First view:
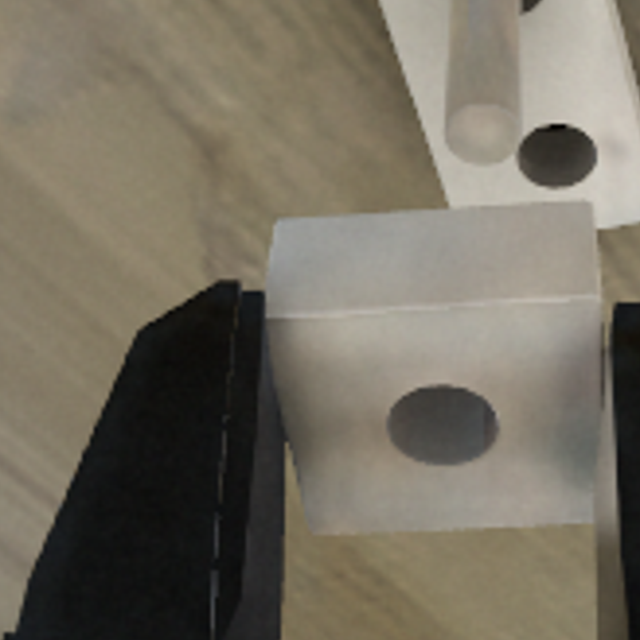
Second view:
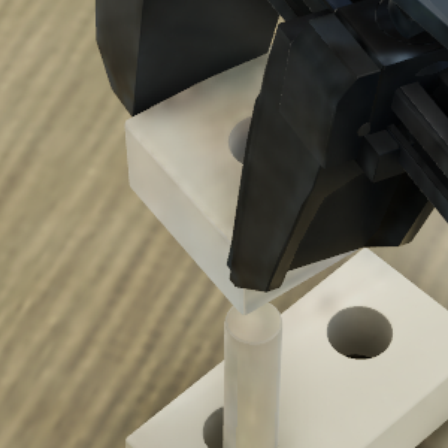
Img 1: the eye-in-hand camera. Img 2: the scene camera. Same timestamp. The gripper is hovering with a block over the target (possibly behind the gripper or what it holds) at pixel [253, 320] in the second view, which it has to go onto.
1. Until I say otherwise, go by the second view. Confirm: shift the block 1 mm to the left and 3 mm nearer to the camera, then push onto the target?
No. That move goes the wrong way. Move the block 1 mm to the left and 3 mm further from the camera. Then push it straight on.
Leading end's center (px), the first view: [447, 323]
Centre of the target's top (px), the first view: [482, 136]
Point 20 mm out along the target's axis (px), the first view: [480, 247]
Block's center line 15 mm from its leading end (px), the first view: [444, 427]
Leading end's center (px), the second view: [265, 205]
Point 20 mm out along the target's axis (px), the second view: [255, 241]
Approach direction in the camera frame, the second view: [-0.01, 0.65, 0.76]
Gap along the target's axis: 32 mm
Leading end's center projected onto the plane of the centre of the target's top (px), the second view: [261, 335]
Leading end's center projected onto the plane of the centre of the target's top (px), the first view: [455, 133]
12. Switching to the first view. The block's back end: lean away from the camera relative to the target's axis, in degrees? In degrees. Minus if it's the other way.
-2
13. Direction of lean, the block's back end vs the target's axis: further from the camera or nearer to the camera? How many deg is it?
Nearer, 2°
